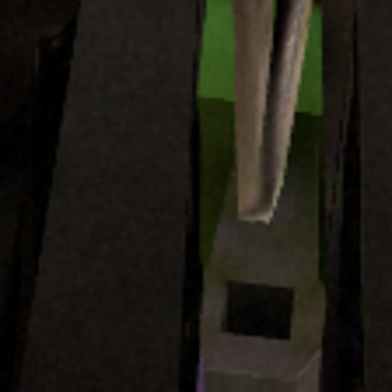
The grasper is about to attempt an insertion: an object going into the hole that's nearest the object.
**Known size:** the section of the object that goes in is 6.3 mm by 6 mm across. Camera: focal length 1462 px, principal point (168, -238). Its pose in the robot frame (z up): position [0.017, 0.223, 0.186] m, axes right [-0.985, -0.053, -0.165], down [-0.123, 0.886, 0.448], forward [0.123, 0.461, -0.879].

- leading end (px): (260, 202)
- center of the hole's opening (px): (257, 309)
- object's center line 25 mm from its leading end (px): (268, 52)
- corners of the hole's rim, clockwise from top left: (226, 280), (294, 288), (289, 340), (219, 332)
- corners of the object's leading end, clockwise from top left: (251, 179), (282, 187), (269, 227), (237, 218)
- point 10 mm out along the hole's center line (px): (259, 250)
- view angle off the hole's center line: 43°
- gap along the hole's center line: 19 mm
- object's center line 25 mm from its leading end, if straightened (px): (266, 30)
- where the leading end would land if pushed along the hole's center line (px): (256, 319)
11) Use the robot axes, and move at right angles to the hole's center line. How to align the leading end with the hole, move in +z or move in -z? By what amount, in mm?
-z, 2 mm
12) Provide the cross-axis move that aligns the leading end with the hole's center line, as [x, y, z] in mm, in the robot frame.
[0.0, 0.0, -1.5]
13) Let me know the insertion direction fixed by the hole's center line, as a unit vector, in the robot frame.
[-0.06, 1.00, 0.00]
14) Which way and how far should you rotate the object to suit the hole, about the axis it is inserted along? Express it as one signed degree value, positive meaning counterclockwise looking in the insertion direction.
+10°
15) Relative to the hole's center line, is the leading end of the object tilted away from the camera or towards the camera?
away
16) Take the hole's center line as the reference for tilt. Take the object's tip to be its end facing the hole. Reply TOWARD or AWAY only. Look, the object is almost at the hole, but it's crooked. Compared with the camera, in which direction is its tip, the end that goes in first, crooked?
AWAY
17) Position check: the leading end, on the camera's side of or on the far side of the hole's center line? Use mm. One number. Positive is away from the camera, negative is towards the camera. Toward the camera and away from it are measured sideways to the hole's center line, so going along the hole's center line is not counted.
-2
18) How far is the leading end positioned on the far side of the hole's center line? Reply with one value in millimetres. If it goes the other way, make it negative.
-2
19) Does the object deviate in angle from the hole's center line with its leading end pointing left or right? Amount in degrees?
left, 1°
